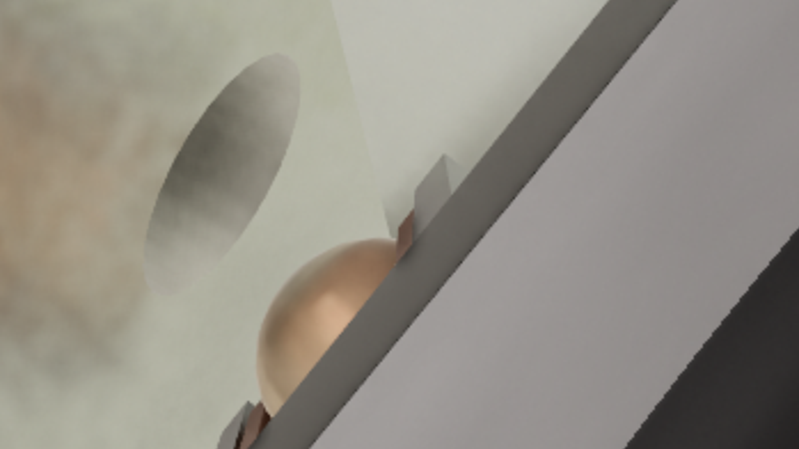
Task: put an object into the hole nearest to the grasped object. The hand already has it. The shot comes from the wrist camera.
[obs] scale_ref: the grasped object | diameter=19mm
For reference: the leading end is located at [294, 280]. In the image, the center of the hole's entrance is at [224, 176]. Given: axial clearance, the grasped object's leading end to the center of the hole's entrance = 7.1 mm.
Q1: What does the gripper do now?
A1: Swing the object's tail end 13 deg up in the image, pivoting on its leading end. Shift the object 4.3 mm up in the image and 6.2 mm toward the camera. Then guide it straight in.

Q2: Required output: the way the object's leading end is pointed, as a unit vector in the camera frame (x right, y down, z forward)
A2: [-0.68, -0.66, 0.31]

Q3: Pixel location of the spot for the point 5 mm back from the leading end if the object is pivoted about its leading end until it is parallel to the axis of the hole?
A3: [347, 310]

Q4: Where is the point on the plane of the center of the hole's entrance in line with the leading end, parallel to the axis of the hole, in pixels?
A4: [221, 238]
